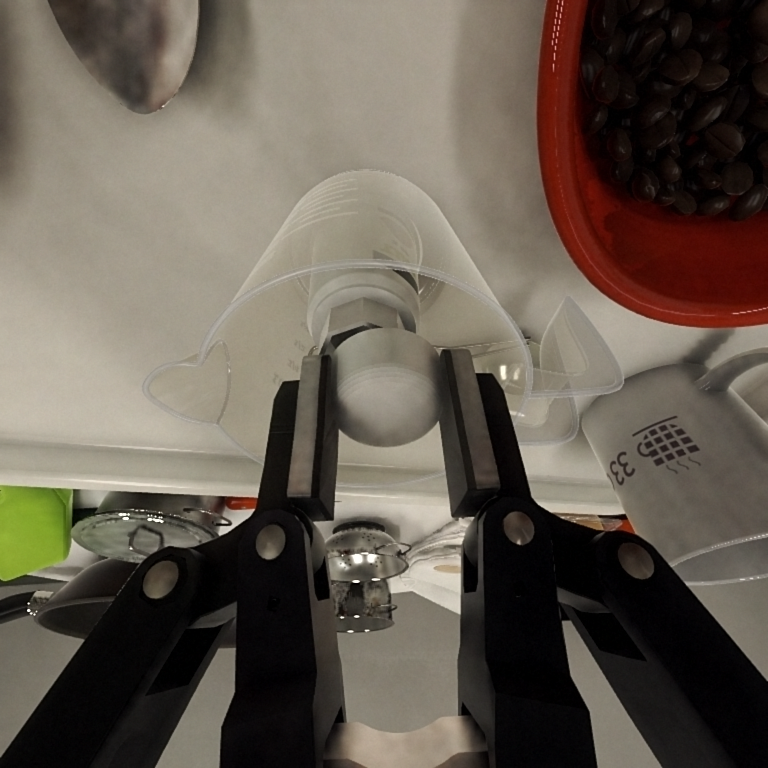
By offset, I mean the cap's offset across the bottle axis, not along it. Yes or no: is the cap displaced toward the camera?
No
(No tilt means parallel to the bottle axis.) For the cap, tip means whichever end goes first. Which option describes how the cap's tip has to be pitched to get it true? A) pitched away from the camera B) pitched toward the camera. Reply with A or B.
B
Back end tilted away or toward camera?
toward
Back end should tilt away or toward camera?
away
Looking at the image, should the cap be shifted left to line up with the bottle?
Yes
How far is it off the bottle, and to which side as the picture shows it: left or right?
6.0 mm to the right
